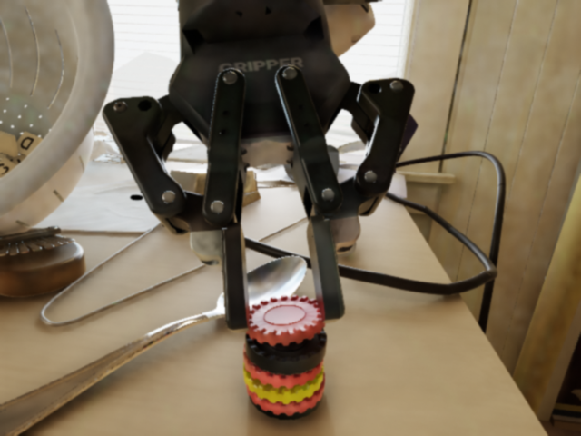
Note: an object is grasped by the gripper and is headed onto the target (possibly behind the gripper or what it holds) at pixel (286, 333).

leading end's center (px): (285, 323)
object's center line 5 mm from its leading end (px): (284, 312)
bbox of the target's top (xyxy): [245, 310, 327, 361]
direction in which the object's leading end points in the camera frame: [0.08, 0.98, 0.20]
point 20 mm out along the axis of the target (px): (288, 287)
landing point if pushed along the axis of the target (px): (285, 329)

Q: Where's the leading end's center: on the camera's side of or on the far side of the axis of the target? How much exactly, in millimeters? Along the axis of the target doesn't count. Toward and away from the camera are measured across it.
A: far side, 3 mm

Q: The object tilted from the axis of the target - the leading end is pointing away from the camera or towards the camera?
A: towards

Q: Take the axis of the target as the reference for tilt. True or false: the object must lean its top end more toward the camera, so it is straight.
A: True
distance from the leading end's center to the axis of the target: 3 mm
